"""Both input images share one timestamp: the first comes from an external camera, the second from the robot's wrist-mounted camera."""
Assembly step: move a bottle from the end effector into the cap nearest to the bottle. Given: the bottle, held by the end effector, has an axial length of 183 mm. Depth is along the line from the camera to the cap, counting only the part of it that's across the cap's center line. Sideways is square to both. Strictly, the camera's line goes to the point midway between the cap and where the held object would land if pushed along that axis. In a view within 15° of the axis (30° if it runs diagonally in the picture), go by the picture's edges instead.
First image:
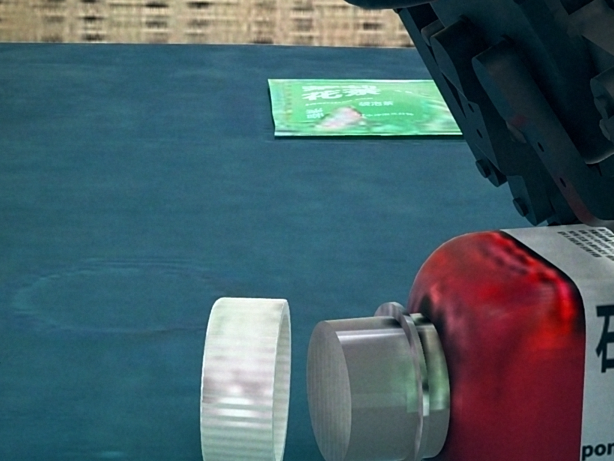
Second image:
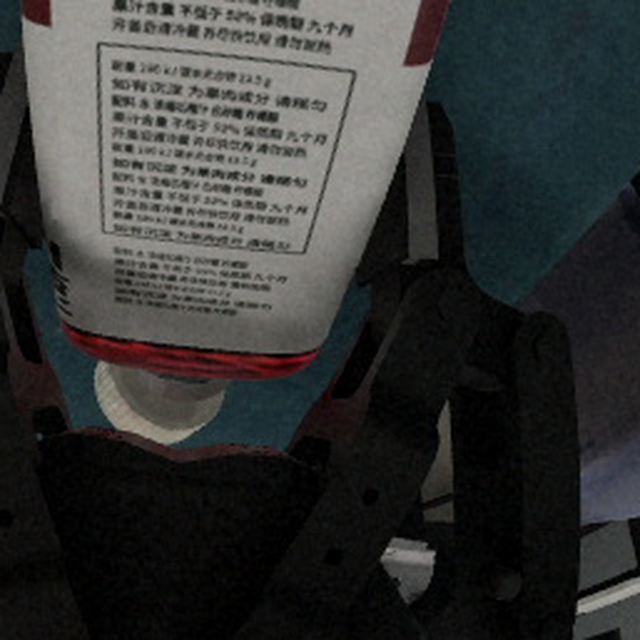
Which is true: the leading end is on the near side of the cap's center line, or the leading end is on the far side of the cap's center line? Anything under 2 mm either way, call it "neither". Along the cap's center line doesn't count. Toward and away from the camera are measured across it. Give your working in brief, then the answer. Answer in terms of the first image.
The first image: leading end at (328, 393), cap at (282, 388)
The second image: leading end at (184, 354), cap at (169, 371)
Let g be the gap along the axis, d the offset away from the first image's camera, and s the offset downward in the first image
s ≈ 0.6 mm
In the first image it looks 10.5 mm out along the axis: 1.0 g + 0.09 d = 10.5
In the second image it looks -0.5 mm across the axis (right is positive): -0.98 d - 0.21 s = -0.5
Solving: g = 10.5 mm, d = 0.4 mm
Final answer: neither

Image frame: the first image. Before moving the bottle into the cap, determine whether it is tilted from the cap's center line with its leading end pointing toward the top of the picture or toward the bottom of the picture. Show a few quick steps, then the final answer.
Leading end at (328, 393)
50 mm back along its center line: (533, 375)
If it were straight, that would be at (550, 405)
The difference has a component of 29.4 px toward the top of the picture
At about 4.4 px/mm, that's 29.4 / 4.4 = 6.7 mm
Its tail end leans asin(6.7 / 50) = 8° that way, so its leading end points toward the bottom of the picture
Final answer: down

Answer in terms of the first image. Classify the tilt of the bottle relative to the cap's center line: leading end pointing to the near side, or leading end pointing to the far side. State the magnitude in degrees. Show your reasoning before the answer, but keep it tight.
If it were straight, the bottle would be seen about 86° from end-on
It's seen about 107° from end-on
Its tail end leans 107 - 86 = 21° to the far side, so its leading end points to the near side
Final answer: near side, 21 degrees
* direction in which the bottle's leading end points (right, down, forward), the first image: [-0.95, 0.06, -0.29]
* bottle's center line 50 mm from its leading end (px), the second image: (200, 237)
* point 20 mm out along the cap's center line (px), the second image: (199, 341)
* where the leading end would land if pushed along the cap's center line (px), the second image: (169, 369)
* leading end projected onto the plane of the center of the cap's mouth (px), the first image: (282, 391)

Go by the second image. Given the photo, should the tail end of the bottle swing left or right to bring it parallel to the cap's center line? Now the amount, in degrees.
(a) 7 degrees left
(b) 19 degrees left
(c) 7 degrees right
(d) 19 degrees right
d

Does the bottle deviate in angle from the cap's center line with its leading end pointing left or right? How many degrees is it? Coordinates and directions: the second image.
right, 19 degrees
